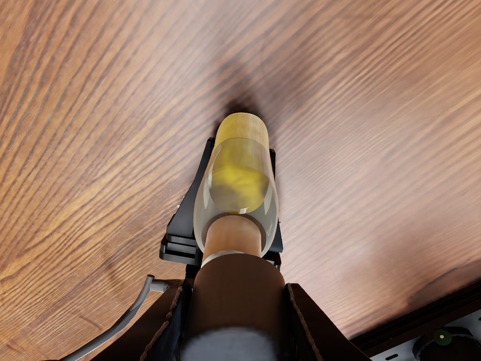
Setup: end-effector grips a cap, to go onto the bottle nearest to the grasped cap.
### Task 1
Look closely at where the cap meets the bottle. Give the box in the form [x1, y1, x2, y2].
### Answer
[100, 101, 360, 361]
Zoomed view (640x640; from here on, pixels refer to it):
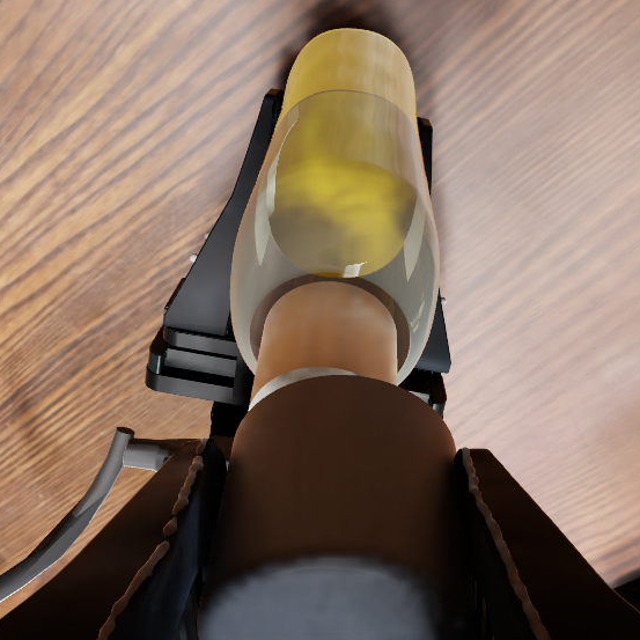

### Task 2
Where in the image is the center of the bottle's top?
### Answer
(322, 430)

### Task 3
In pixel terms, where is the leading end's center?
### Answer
(344, 462)

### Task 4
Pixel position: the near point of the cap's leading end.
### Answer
(350, 375)

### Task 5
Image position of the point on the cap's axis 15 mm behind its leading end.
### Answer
(339, 557)

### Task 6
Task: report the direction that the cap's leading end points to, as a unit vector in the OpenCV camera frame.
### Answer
[0.03, -0.45, 0.89]

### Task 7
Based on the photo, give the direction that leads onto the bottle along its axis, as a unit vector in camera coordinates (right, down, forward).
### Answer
[0.03, -0.45, 0.89]

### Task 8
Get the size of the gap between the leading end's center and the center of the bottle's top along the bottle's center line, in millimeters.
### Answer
16.9

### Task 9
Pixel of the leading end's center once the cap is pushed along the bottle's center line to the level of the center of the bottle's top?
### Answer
(347, 381)

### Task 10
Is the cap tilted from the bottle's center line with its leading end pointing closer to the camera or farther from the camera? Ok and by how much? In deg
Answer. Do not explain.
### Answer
0 degrees

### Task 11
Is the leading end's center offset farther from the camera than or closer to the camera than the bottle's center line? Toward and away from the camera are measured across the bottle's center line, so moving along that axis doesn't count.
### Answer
Closer

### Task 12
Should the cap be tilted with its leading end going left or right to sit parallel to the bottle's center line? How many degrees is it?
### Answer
0 degrees

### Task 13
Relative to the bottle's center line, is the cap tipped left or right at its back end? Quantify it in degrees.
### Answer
0 degrees
